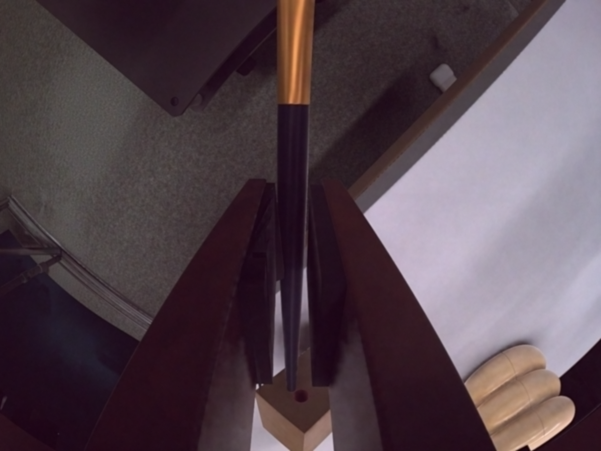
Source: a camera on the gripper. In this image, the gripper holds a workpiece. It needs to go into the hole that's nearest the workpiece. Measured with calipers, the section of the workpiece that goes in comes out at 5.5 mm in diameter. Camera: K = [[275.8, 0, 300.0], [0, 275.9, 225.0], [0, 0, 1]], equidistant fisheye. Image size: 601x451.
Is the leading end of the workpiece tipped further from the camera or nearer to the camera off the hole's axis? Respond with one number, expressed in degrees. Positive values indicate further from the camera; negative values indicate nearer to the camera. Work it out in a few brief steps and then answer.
If it were straight, the workpiece would be seen about 29° from end-on
It's seen about 30° from end-on
Its tail end leans 30 - 29 = 1° further from the camera, so its leading end points nearer to the camera
So: -1
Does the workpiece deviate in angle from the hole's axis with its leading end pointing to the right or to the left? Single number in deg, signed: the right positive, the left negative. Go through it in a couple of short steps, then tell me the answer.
Leading end at (291, 390)
50 mm back along its center line: (291, 310)
If it were straight, that would be at (289, 311)
The difference has a component of 1.2 px to the right
At about 3.22 px/mm, that's 1.2 / 3.22 = 0.4 mm
Its tail end leans asin(0.4 / 50) = 0° that way
So: 0
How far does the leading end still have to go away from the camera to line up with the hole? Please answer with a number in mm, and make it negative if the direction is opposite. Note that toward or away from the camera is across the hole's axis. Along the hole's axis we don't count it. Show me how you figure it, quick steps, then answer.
Leading end at (291, 390), hole at (301, 395)
Gap along the axis ≈ 12.4 mm
Pushed straight in, it lands at (291, 402)
Its miss has a component of 6.2 px nearer to the camera
Scale that way ≈ 1.77 px/mm
Offset = 6.2 / 1.77 = 3.5 mm
So: 3.5
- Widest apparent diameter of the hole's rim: 16 px
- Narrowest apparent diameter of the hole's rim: 13 px
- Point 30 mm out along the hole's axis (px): (302, 361)
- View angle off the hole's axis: 28°
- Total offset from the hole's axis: 5.7 mm
